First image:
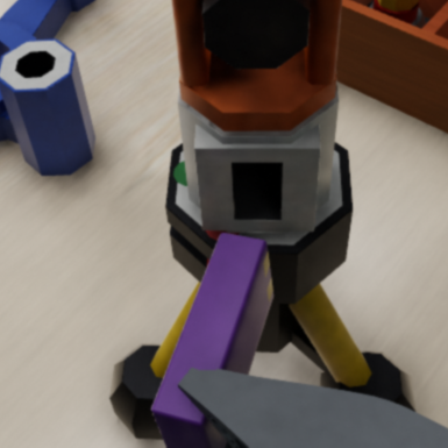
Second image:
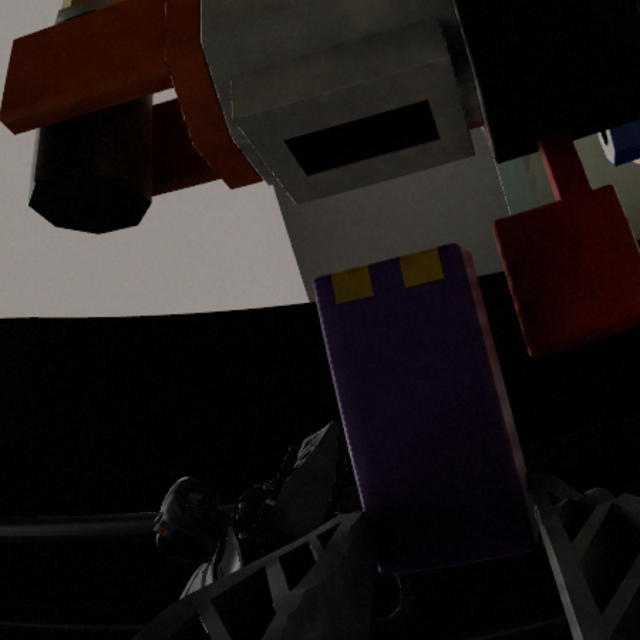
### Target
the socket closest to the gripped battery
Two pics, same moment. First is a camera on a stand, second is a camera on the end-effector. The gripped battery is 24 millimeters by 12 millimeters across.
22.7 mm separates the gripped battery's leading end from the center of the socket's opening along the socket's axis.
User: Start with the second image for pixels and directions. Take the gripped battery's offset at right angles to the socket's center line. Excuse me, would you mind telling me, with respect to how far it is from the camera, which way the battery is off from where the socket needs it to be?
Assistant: Too far from the camera
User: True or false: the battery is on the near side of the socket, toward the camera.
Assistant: False
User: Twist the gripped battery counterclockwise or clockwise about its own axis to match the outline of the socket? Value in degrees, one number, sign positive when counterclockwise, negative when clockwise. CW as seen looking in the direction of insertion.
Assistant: -5
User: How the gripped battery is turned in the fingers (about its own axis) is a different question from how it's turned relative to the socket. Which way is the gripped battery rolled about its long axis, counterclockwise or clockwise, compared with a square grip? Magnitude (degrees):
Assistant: counterclockwise, 5°
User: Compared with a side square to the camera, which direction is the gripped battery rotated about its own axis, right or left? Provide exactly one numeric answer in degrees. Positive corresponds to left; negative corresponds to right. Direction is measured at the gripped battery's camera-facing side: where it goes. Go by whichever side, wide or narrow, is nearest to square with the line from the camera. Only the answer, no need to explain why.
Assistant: 13
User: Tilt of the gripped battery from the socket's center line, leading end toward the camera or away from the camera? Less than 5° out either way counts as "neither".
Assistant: toward
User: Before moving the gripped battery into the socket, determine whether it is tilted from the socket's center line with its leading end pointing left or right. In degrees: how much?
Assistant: left, 1°
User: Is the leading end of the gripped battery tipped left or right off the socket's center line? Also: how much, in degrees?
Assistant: left, 1°
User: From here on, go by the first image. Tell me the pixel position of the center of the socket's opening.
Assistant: (257, 192)
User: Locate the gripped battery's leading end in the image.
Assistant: (248, 263)
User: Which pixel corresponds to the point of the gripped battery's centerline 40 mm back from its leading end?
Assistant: (197, 406)
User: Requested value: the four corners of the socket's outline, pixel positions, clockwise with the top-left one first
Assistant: (230, 161), (283, 162), (281, 220), (233, 220)
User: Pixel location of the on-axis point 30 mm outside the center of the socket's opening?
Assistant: (256, 287)
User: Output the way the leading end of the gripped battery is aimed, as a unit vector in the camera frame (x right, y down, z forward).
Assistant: [0.35, -0.72, 0.60]
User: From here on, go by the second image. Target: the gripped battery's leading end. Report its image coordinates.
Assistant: (391, 262)
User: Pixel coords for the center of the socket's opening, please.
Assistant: (364, 140)
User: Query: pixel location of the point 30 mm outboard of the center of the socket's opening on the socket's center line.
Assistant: (397, 300)
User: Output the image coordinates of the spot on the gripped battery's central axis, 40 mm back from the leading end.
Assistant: (449, 503)
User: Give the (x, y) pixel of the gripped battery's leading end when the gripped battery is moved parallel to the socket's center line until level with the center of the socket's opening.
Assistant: (367, 145)
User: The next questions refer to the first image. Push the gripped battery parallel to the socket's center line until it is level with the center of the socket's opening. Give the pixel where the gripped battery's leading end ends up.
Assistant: (250, 192)
